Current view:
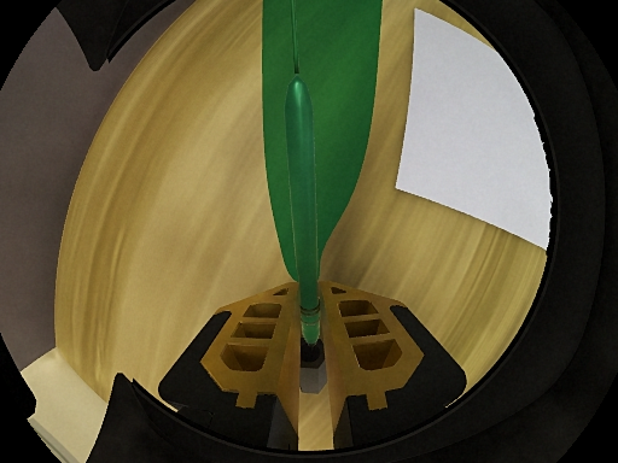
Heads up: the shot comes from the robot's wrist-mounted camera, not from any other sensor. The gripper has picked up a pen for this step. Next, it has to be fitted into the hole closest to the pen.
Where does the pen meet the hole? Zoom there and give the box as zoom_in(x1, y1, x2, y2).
zoom_in(270, 280, 400, 410)
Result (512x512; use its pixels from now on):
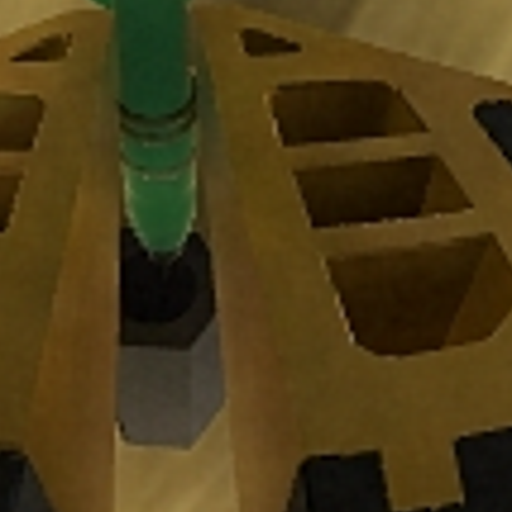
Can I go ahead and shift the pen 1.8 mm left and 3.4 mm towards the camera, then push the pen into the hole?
Yes. It's already straight, so go ahead.
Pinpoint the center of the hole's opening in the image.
(153, 286)
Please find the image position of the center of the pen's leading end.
(165, 261)
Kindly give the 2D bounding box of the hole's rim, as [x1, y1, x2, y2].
[109, 250, 197, 324]
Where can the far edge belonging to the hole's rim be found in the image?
(151, 249)
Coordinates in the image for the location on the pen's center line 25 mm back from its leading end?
(159, 168)
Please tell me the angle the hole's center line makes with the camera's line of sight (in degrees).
26.6
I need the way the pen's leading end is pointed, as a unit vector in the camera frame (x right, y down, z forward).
[0.04, 0.83, 0.56]
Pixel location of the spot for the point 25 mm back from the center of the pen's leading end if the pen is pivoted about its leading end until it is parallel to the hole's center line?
(159, 166)
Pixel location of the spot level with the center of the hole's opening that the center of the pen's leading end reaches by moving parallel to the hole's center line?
(165, 265)
